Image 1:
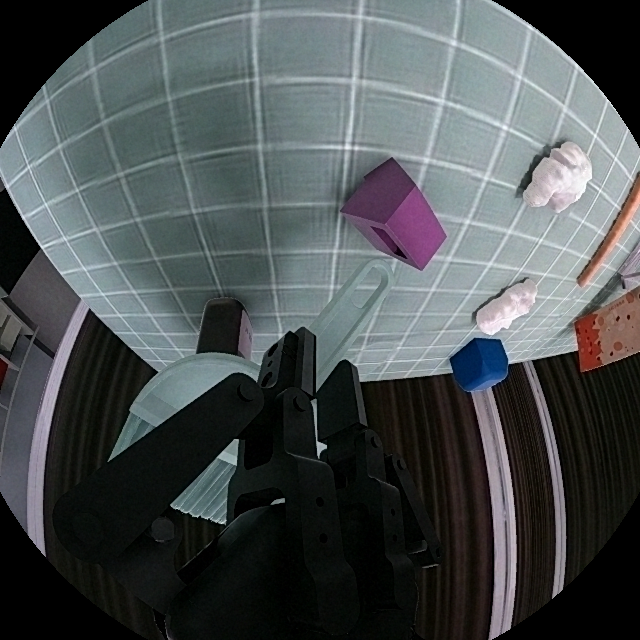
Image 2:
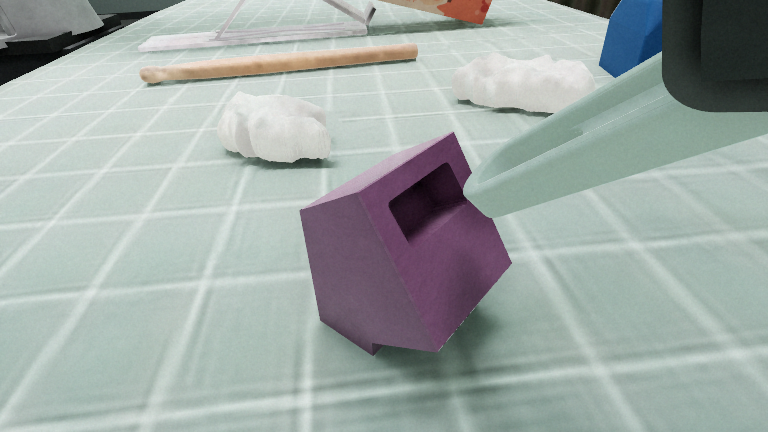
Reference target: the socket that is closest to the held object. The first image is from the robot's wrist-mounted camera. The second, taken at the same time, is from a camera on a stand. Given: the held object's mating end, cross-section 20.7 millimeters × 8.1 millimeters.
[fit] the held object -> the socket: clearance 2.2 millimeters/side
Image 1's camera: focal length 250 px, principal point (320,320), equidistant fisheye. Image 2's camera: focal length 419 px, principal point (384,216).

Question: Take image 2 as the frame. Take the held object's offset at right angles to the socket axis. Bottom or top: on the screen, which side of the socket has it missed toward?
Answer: top

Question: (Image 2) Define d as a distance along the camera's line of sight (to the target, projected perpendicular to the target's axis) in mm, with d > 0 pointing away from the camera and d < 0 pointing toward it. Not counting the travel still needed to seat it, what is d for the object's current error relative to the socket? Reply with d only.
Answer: 8.0

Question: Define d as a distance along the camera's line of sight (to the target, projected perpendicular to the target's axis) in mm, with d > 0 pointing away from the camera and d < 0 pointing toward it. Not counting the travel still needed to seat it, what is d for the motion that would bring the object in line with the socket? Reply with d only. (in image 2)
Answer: -8.0

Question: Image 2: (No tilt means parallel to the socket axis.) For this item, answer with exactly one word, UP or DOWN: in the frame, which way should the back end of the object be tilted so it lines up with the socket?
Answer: DOWN

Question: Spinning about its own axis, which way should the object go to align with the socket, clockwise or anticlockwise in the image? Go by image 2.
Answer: It should go clockwise.

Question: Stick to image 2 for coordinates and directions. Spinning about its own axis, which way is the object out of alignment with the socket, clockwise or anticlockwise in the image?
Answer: It's out anticlockwise.

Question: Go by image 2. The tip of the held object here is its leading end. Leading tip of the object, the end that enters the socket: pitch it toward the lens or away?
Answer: Toward the lens

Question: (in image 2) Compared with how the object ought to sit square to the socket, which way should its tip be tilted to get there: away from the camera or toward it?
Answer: Toward it

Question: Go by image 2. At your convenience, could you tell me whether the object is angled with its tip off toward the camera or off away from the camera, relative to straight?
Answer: Away
